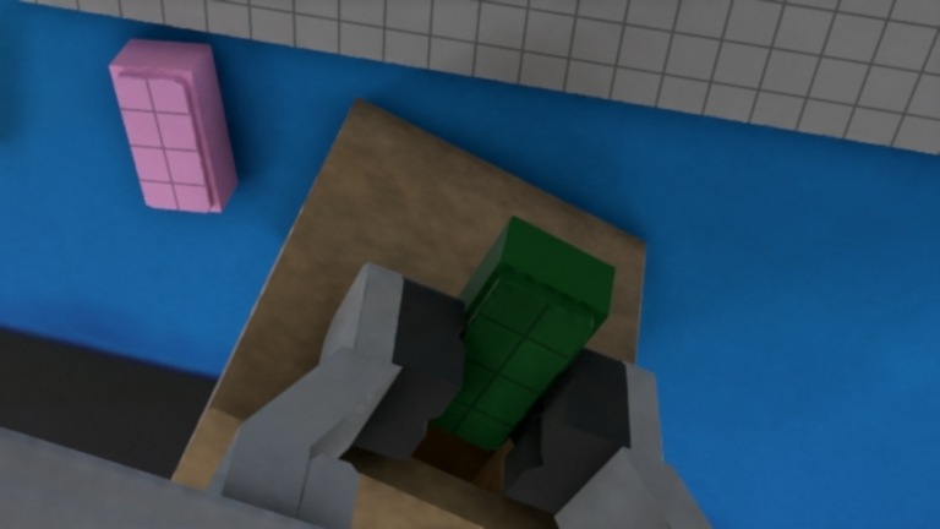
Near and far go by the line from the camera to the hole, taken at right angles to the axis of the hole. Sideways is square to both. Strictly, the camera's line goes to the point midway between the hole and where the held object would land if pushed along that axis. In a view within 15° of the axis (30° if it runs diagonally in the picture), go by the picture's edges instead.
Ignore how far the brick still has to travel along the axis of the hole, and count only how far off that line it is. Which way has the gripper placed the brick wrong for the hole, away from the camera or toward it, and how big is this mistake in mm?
Away from the camera, 0.7 mm.
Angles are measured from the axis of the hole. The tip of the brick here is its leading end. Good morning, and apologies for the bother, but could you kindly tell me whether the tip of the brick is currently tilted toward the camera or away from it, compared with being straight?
Toward
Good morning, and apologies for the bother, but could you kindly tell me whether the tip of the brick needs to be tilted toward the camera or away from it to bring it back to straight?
Away
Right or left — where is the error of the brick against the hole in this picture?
Left
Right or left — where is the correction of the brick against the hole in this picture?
Right
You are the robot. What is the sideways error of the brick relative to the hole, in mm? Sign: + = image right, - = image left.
-2.4 mm
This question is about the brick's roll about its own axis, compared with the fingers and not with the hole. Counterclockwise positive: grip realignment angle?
+8°
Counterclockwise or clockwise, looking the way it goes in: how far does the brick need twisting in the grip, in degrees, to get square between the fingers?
counterclockwise, 8 degrees
